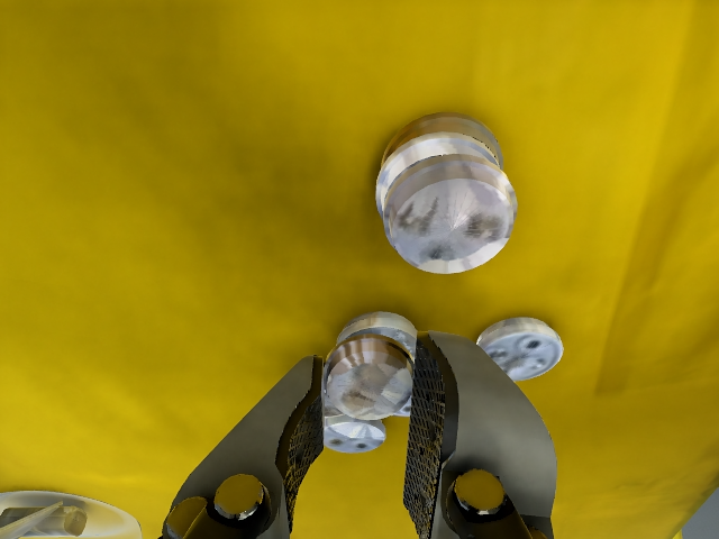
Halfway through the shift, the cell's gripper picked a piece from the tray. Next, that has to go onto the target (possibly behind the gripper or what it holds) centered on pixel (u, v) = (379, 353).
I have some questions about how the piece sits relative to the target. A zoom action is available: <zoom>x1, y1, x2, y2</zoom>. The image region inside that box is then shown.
<zoom>280, 280, 450, 450</zoom>
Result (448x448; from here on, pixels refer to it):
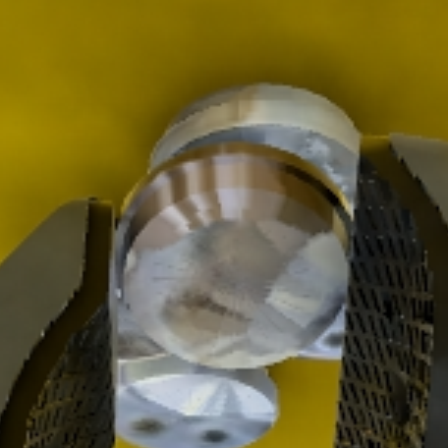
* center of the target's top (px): (261, 194)
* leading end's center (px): (234, 242)
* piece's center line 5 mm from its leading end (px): (235, 272)
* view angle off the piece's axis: 37.0°
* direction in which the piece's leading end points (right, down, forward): [-0.01, -0.41, 0.91]
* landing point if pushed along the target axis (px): (233, 178)
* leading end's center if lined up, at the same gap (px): (264, 257)
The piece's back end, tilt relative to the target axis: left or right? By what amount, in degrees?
1.3° right
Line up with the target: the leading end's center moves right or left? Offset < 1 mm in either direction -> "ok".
right
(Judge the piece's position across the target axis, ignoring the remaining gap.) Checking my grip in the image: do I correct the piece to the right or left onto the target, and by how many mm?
Right, 3.1 mm
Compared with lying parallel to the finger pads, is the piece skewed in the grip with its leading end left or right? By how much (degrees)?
4.3° left
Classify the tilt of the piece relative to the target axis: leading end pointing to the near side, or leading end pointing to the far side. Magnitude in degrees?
19.1° to the far side
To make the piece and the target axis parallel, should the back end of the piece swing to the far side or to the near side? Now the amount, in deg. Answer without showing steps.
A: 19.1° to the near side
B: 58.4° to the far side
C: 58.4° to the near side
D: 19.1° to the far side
D
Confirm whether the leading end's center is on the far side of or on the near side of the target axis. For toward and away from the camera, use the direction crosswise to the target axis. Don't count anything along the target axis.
near side
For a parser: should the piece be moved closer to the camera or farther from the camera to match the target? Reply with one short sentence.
It should be moved farther from the camera.
